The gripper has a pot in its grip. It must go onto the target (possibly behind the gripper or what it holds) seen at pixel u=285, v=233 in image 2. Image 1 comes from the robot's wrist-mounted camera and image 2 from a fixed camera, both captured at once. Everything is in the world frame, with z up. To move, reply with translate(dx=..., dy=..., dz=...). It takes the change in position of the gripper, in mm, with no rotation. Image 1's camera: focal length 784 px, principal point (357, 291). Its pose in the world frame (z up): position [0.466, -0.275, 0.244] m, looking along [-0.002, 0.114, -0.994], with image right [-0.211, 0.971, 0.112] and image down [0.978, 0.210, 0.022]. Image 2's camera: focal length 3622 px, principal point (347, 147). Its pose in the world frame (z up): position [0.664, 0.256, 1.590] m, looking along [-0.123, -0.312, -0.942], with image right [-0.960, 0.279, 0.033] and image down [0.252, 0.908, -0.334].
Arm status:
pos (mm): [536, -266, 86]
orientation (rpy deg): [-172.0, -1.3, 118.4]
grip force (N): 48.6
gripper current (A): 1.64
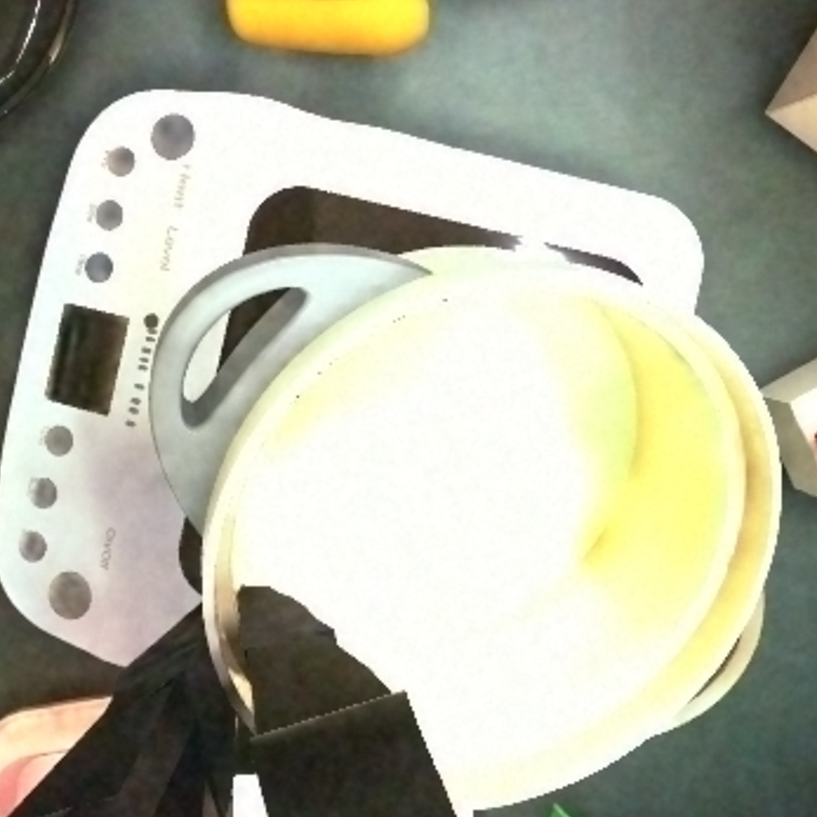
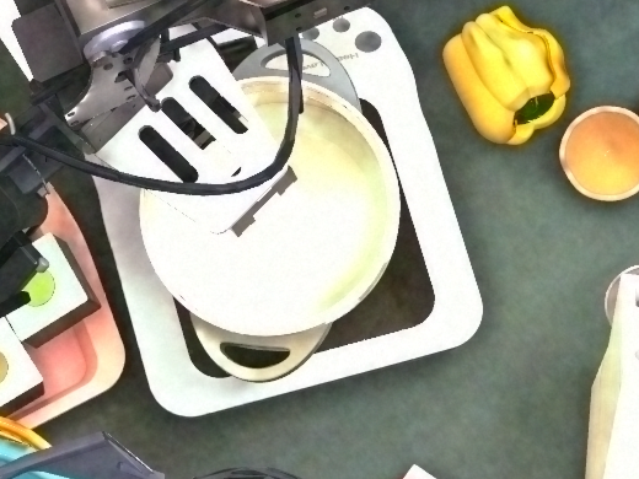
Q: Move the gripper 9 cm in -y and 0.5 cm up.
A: translate(dx=0, dy=-90, dz=5)
